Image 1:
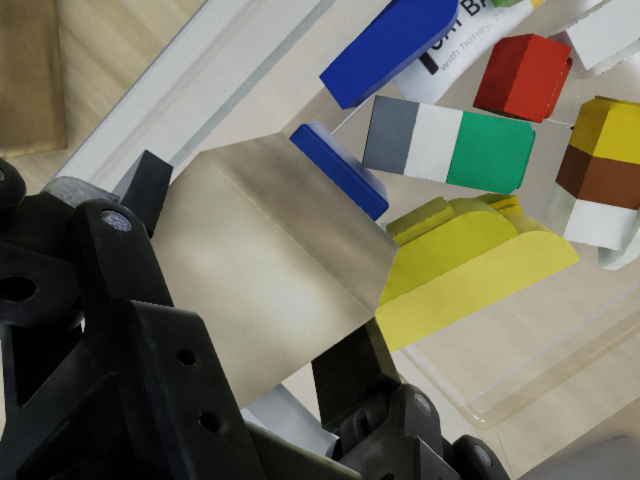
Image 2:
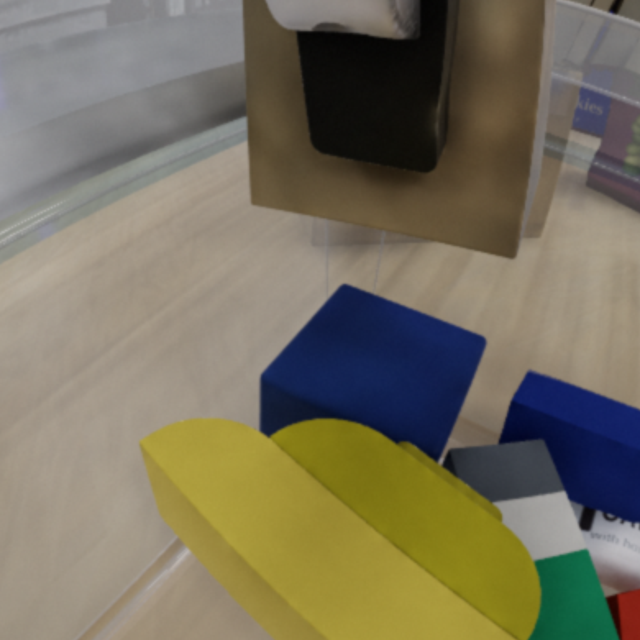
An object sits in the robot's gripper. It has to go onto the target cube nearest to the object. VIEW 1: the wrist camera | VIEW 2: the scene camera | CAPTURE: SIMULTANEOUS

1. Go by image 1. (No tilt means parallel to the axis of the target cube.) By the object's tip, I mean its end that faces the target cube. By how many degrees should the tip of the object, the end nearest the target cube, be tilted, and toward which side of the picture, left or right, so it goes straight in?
8.9° to the left
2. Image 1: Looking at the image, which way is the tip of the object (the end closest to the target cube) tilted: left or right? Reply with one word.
right
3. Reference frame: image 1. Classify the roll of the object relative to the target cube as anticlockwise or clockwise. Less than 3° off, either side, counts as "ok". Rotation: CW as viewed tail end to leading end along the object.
Clockwise
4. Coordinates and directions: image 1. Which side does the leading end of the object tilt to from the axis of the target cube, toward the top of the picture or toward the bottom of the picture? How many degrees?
Up, 4.4°
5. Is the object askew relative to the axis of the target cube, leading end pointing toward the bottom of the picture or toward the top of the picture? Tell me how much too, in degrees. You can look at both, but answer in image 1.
Up, 4.4°
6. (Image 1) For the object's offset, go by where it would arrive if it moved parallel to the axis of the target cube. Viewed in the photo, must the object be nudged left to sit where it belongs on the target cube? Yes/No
No
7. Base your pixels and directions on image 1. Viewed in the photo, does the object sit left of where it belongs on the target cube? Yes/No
Yes
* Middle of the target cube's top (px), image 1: [306, 208]
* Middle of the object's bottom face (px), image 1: [281, 240]
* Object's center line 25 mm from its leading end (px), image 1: [253, 268]
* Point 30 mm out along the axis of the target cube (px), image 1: [296, 223]
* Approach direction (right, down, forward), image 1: [0.10, -0.26, 0.96]
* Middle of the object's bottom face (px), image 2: [410, 188]
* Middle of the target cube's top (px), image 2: [384, 354]
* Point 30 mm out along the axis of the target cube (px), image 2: [404, 264]
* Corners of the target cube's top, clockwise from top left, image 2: [342, 279], [489, 335], [440, 456], [257, 374]
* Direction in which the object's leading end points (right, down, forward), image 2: [0.05, 0.87, 0.50]
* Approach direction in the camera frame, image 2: [-0.06, 0.79, 0.61]
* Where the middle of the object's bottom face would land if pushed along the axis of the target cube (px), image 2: [377, 349]
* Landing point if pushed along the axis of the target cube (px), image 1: [302, 210]
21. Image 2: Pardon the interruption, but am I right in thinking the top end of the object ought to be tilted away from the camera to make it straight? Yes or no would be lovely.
No
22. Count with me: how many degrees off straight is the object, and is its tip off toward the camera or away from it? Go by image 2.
5.7 degrees, toward the camera.
